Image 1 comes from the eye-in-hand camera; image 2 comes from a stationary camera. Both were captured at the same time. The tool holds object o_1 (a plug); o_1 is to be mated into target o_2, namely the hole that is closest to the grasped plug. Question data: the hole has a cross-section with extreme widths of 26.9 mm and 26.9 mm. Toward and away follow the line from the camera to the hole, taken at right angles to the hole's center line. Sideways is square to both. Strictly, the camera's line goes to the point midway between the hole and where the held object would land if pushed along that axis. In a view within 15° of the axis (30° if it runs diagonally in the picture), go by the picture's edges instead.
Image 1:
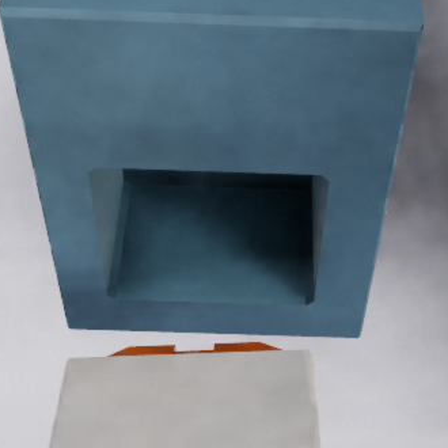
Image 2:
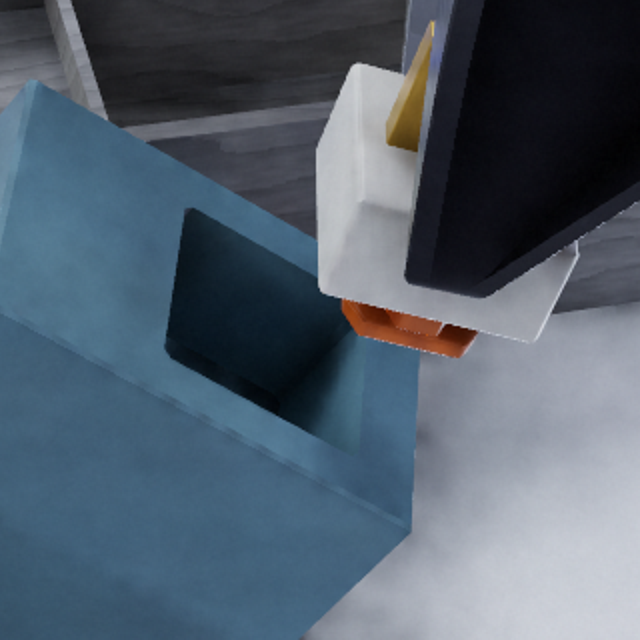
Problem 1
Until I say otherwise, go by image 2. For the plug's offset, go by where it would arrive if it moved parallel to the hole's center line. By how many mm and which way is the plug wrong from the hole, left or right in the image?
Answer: 8 mm right

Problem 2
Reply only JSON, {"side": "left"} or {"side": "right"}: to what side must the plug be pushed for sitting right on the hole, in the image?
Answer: {"side": "left"}

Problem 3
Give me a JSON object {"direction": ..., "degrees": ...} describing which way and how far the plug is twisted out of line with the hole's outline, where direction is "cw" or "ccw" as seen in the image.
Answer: {"direction": "ccw", "degrees": 3.8}

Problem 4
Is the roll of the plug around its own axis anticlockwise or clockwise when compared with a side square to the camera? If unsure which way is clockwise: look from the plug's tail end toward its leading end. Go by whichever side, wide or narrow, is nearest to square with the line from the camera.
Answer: anticlockwise

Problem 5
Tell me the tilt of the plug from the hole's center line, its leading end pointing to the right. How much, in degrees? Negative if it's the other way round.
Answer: 15.5
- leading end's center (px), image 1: (199, 390)
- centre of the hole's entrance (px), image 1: (209, 242)
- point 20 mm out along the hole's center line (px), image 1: (199, 395)
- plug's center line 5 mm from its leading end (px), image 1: (197, 424)
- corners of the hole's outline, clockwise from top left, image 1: (86, 167), (330, 175), (313, 305), (107, 299)
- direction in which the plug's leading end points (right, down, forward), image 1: [-0.02, -0.52, 0.86]
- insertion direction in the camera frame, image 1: [0.02, -0.74, 0.67]
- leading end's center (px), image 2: (403, 288)
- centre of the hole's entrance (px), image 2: (270, 329)
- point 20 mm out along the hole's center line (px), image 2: (369, 225)
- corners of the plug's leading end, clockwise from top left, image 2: (336, 213), (463, 244), (473, 366), (340, 335)
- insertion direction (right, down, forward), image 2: [-0.60, 0.62, 0.50]
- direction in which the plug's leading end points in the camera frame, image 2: [-0.35, 0.75, 0.57]
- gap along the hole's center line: 15 mm
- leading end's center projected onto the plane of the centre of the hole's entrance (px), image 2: (329, 364)
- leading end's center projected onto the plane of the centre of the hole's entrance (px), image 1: (206, 281)
